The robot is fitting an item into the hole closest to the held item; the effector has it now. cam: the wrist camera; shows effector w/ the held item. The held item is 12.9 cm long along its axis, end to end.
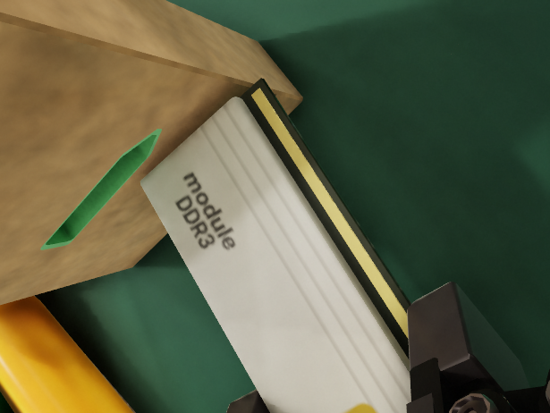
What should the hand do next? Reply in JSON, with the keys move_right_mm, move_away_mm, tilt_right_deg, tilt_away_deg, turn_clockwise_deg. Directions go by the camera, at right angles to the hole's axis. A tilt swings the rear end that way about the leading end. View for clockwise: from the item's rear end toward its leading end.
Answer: {"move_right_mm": -20.8, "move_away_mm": 3.5, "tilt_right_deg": 5, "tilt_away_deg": -1, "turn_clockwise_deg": 0}
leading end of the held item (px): (200, 133)
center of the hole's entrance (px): (103, 192)
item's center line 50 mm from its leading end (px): (351, 379)
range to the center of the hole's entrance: 10.0 cm
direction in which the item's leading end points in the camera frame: [-0.51, -0.84, 0.19]
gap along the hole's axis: 2.4 mm
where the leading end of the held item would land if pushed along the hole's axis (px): (193, 122)
